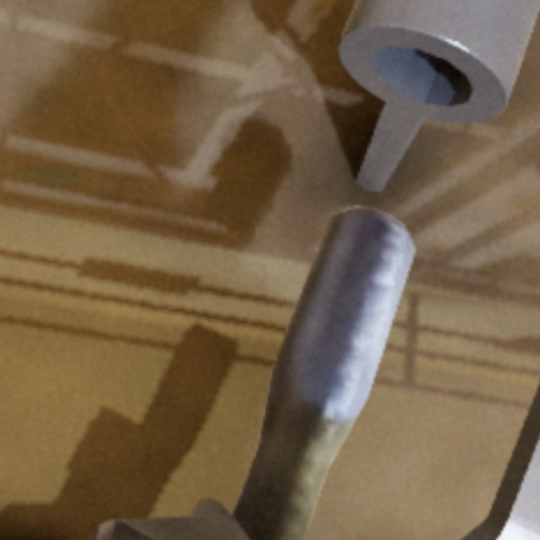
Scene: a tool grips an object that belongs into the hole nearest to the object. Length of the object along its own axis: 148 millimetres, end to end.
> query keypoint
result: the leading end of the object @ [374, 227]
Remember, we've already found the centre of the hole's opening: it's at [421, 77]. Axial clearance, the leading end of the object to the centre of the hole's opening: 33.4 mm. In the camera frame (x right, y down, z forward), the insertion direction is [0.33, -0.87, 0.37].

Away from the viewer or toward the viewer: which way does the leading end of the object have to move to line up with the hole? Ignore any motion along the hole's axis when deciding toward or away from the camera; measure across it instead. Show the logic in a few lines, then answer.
Leading end at [374, 227], hole at [421, 77]
Gap along the axis ≈ 33.4 mm
Pushed straight in, it lands at [431, 73]
Its miss has a component of 7.2 px toward the viewer
Scale that way ≈ 2.35 px/mm
Offset = 7.2 / 2.35 = 3.1 mm
Answer: Away
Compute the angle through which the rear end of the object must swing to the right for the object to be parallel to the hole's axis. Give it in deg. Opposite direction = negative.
-1
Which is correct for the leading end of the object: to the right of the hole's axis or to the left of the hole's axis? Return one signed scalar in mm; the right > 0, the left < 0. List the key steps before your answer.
Leading end at [374, 227], hole at [421, 77]
Gap along the axis ≈ 33.4 mm
Pushed straight in, it lands at [431, 73]
Its miss has a component of 8.0 px to the right
Scale that way ≈ 5.16 px/mm
Offset = 8.0 / 5.16 = 1.6 mm
Answer: +1.6
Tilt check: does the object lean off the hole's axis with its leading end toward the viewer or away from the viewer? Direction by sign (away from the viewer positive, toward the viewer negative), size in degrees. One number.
+12
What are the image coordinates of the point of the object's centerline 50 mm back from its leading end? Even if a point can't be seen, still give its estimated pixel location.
[285, 485]
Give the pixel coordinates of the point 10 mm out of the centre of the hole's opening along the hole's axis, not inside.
[405, 121]
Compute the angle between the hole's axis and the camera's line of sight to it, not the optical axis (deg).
63°
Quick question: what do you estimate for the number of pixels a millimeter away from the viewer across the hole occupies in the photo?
2.3
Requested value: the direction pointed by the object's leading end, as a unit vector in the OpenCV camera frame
[0.28, -0.79, 0.55]
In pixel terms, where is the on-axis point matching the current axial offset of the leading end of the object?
[364, 229]
